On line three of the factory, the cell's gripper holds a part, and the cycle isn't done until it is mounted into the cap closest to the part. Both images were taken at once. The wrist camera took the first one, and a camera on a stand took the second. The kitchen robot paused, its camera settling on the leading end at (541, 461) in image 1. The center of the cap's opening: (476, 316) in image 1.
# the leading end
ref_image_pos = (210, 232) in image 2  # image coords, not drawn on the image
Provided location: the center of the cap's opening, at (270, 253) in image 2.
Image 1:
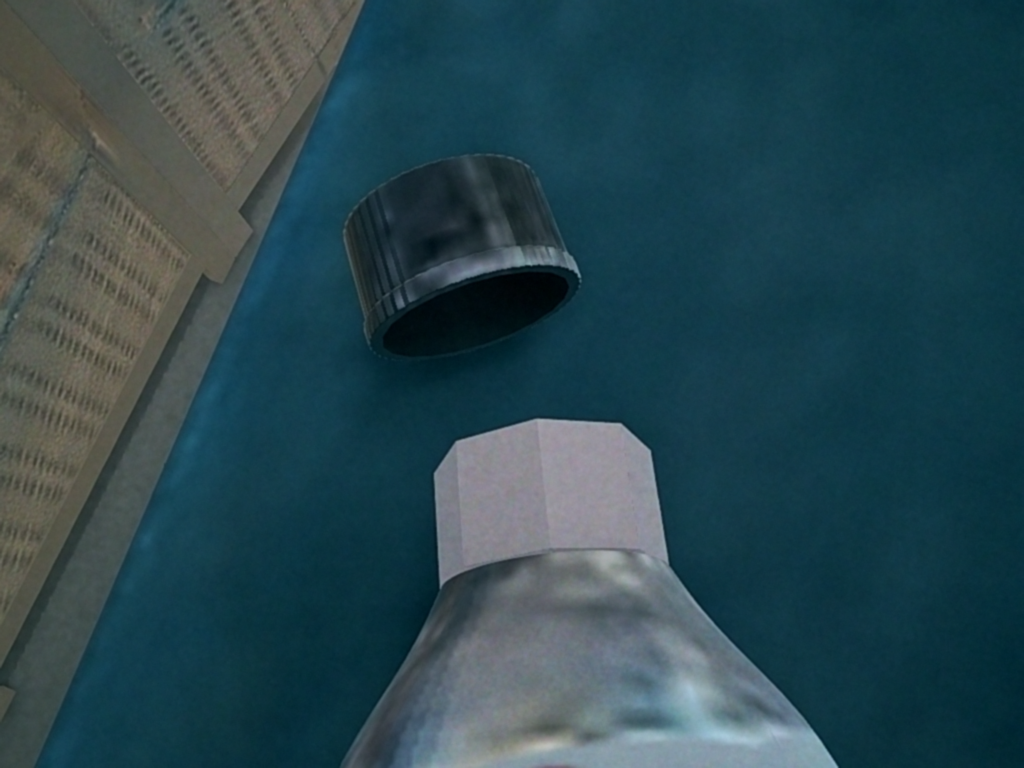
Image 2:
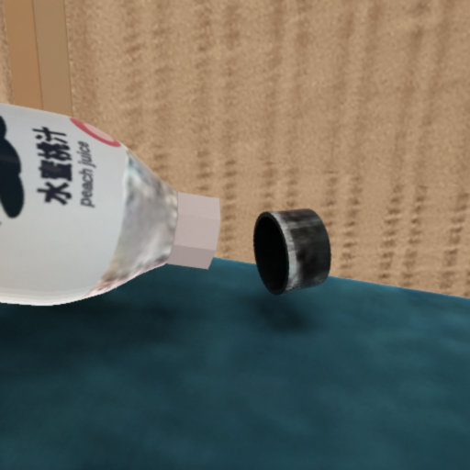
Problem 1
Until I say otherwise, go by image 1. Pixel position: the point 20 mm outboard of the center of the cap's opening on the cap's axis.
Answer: (518, 440)

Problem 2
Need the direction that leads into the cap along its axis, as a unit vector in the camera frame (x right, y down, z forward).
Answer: [-0.31, -0.92, 0.24]

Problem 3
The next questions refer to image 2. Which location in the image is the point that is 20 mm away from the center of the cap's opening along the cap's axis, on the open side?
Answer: (222, 261)

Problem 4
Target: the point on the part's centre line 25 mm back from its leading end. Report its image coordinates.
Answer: (143, 223)

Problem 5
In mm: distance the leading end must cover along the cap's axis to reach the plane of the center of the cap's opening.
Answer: 26.2 mm

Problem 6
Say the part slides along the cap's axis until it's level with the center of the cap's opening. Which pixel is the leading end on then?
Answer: (274, 223)

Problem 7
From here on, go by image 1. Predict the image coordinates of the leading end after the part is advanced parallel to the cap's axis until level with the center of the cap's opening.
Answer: (480, 280)

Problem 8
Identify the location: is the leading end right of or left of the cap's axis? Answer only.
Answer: right

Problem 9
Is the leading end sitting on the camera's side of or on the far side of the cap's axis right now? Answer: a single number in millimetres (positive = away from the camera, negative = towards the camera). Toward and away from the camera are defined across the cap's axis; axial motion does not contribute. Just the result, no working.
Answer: -14.0

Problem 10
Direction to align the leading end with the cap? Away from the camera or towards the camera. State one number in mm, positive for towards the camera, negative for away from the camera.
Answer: -14.0

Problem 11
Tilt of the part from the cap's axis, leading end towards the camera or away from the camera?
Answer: away

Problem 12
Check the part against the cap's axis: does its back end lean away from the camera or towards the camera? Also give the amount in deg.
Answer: 12° towards

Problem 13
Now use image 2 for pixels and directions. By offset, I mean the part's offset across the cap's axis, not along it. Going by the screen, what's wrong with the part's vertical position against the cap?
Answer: It's high

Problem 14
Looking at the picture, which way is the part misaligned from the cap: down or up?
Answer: Up
